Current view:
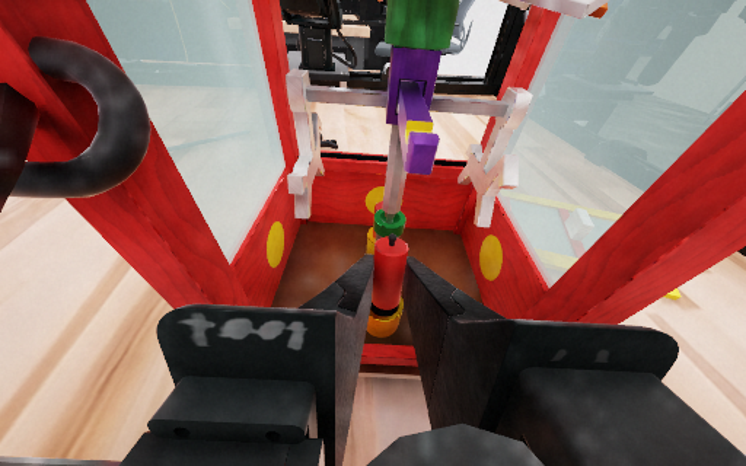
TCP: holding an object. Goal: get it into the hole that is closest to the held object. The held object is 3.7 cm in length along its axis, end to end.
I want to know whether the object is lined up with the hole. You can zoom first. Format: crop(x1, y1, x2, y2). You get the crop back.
crop(280, 200, 430, 350)
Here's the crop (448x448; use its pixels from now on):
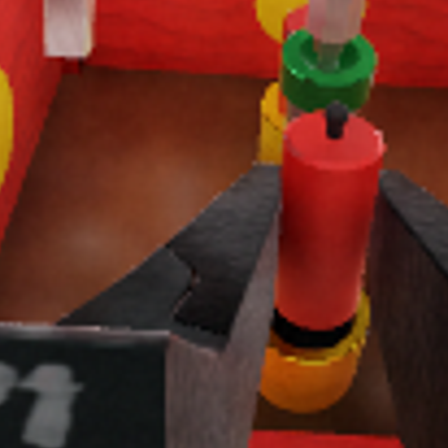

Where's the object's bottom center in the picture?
(314, 297)

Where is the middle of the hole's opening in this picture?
(309, 306)

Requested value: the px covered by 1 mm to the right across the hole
6.0

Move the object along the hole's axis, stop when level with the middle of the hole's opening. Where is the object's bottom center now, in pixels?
(312, 311)

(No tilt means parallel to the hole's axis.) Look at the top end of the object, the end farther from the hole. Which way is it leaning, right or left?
Left

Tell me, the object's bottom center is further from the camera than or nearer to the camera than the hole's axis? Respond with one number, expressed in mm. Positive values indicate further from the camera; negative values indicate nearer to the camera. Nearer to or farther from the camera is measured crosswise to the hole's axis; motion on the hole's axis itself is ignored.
-1

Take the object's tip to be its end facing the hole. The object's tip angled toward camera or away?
toward

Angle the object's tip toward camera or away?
away
